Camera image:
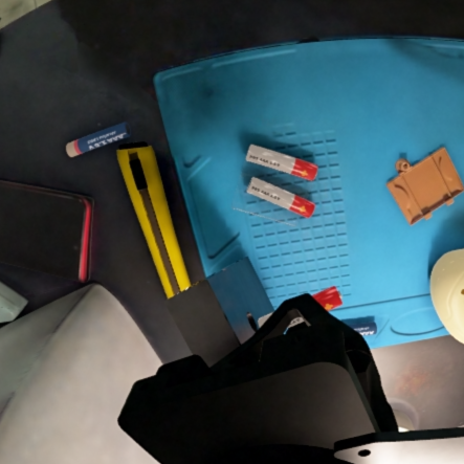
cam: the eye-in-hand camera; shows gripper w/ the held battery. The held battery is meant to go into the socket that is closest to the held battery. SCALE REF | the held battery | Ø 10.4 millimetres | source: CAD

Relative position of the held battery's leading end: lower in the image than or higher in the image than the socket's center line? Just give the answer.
Lower
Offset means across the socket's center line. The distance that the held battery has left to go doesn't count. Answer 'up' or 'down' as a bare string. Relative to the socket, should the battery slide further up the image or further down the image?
up
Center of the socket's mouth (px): (252, 322)
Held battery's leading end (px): (262, 328)
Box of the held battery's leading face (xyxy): [257, 318, 266, 337]
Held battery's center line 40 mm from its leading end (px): (333, 297)
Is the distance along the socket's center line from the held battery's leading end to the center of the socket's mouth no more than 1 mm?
No
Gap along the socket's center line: 3.1 mm
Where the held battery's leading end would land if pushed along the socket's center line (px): (256, 330)
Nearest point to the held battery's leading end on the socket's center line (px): (257, 319)
